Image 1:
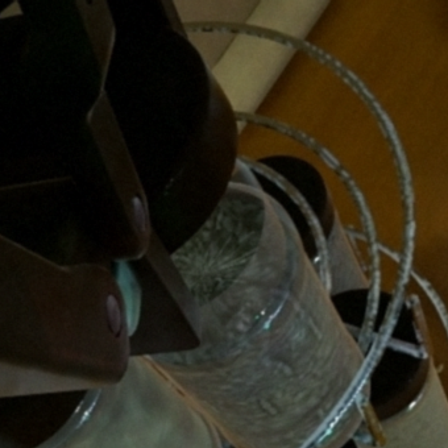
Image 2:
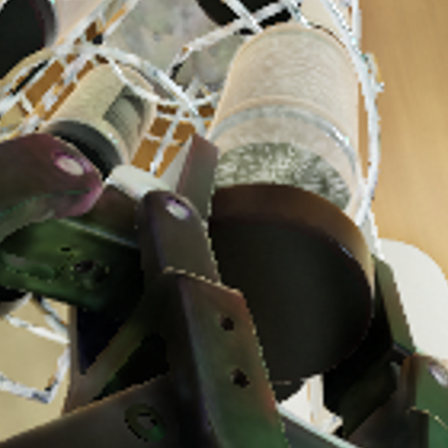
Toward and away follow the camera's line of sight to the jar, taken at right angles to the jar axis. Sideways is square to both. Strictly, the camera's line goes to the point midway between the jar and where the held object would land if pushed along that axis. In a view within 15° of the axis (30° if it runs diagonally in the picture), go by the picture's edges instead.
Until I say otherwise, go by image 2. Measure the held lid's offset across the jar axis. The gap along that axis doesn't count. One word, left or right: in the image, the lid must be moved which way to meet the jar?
left
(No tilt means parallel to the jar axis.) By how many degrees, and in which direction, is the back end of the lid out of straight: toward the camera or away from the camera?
3°, away from the camera
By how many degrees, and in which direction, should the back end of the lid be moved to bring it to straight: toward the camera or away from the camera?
3°, toward the camera
